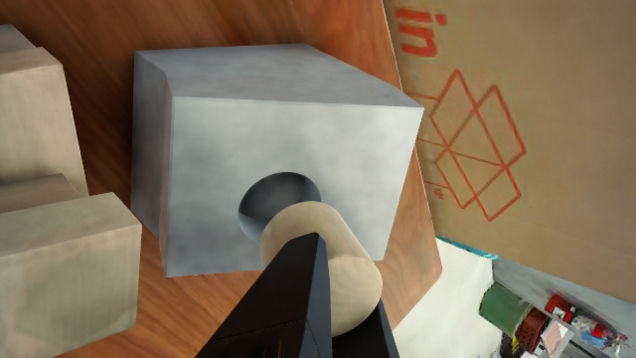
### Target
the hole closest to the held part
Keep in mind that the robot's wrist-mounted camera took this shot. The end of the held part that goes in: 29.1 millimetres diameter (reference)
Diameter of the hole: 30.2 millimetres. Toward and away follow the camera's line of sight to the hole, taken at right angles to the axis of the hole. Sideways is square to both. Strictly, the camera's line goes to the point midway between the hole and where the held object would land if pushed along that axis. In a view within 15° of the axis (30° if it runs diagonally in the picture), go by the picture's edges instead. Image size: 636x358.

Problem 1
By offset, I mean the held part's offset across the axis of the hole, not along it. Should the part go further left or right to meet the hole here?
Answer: left
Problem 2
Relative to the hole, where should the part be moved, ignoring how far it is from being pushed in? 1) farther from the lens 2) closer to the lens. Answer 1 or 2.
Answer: 2
